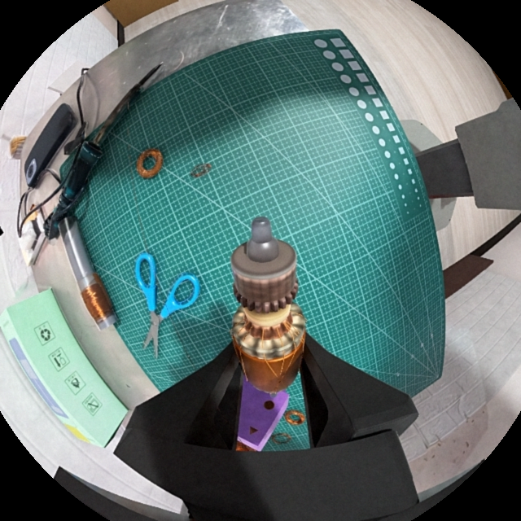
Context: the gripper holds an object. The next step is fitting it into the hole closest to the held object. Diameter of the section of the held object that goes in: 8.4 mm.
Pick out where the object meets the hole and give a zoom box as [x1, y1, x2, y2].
[220, 350, 320, 450]
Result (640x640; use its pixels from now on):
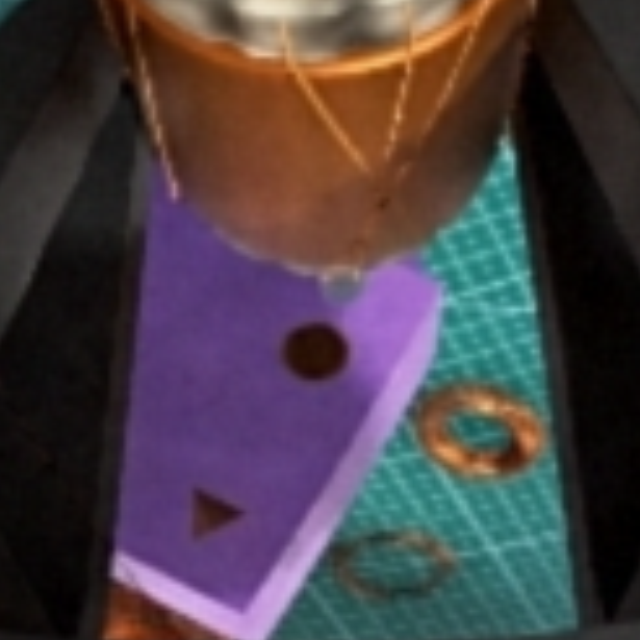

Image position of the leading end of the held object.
[343, 283]

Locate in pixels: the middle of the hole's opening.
[315, 351]

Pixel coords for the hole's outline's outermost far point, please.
[314, 323]

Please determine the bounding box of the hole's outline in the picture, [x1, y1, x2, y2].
[283, 323, 348, 379]

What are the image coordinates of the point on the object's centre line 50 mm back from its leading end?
[333, 147]

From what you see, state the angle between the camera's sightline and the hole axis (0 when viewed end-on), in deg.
21.4°

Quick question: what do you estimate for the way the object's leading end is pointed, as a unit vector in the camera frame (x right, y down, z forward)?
[0.07, 0.80, 0.59]

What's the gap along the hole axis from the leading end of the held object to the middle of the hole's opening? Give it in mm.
24 mm

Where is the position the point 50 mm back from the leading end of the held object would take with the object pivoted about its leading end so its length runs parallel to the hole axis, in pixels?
[340, 88]

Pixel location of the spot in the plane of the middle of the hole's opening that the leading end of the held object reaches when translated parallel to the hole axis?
[344, 347]

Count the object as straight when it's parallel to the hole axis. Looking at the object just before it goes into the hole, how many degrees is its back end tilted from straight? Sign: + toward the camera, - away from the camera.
+7.9°

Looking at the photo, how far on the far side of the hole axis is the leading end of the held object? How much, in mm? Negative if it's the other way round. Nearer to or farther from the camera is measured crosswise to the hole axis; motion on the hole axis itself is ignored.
1

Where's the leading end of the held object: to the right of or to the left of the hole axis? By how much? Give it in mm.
Right, 4 mm

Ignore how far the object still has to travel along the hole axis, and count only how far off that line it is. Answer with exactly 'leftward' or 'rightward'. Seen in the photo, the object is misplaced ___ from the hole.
rightward
